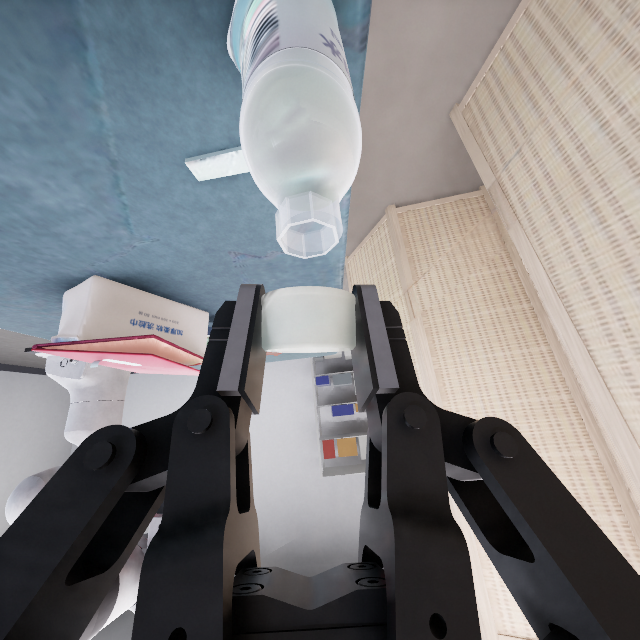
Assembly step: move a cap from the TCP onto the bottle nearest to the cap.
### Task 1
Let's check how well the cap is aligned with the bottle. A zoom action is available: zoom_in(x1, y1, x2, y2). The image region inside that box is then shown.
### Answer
zoom_in(180, 150, 440, 410)
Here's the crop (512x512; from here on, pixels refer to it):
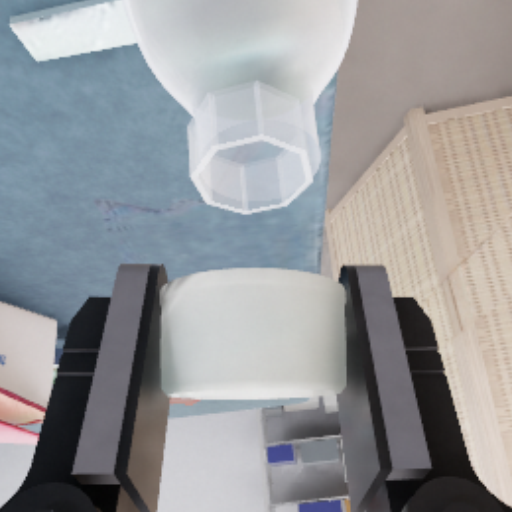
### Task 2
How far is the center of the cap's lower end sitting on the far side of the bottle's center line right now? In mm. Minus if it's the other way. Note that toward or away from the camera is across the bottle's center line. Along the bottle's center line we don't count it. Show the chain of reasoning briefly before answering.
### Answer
Leading end at (253, 296), bottle at (253, 178)
Gap along the axis ≈ 31.2 mm
Pushed straight on, it lands at (239, 149)
Its miss has a component of 30.1 px nearer to the camera
Scale that way ≈ 3.25 px/mm
Offset = 30.1 / 3.25 = 9.3 mm
Answer: -9.3
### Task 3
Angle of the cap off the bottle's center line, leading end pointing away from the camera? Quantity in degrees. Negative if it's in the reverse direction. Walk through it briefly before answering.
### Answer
Leading end at (253, 296)
10 mm back along its center line: (254, 353)
If it were straight, that would be at (258, 351)
The difference has a component of 2.9 px further from the camera
At about 1.8 px/mm, that's 2.9 / 1.8 = 1.6 mm
Its rear end leans asin(1.6 / 10) = 9° that way, so its leading end points nearer to the camera
Answer: -9
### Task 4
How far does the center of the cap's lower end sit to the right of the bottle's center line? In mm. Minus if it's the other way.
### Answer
-2.2
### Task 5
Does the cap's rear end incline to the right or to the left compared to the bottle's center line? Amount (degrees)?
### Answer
Left, 5 degrees
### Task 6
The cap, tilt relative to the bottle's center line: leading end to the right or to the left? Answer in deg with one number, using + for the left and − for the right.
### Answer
-5
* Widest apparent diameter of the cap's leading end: 185 px
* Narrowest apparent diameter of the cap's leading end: 48 px
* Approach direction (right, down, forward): [-0.10, -0.94, 0.33]
